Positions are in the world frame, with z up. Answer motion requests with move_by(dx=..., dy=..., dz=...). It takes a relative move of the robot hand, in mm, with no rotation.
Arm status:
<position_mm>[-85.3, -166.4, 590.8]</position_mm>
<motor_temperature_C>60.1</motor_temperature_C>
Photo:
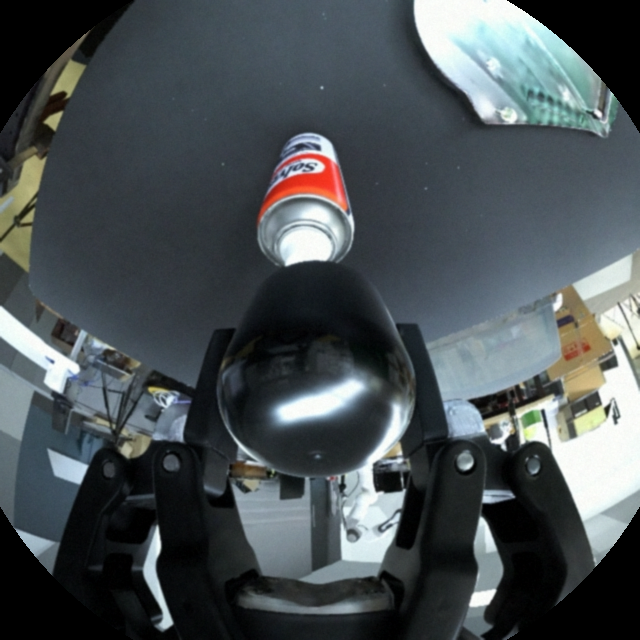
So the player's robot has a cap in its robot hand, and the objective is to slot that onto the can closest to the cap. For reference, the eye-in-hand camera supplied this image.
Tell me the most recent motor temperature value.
60.1 C

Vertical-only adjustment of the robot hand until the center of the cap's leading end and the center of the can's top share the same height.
move_by(dx=0.0, dy=0.0, dz=-33.7)
